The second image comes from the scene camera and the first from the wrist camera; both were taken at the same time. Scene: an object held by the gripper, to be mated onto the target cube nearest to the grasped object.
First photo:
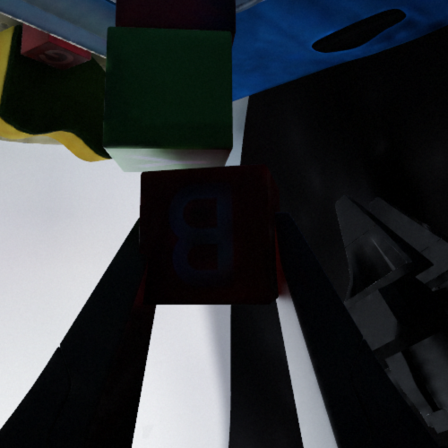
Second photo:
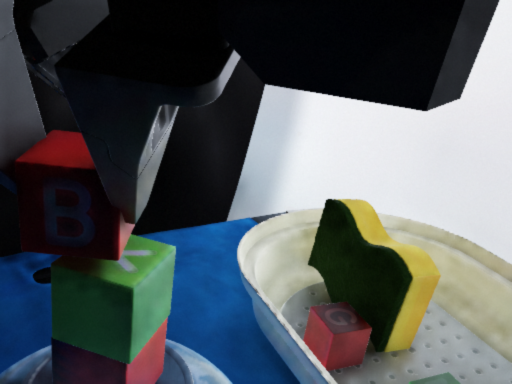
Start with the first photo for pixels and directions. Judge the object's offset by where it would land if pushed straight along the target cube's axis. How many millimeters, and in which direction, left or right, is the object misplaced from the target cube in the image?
12 mm, right

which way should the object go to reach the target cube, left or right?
left

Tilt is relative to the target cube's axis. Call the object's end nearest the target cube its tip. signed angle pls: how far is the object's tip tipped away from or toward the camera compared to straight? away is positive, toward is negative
+2°

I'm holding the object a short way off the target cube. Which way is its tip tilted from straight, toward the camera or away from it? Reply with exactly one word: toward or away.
away
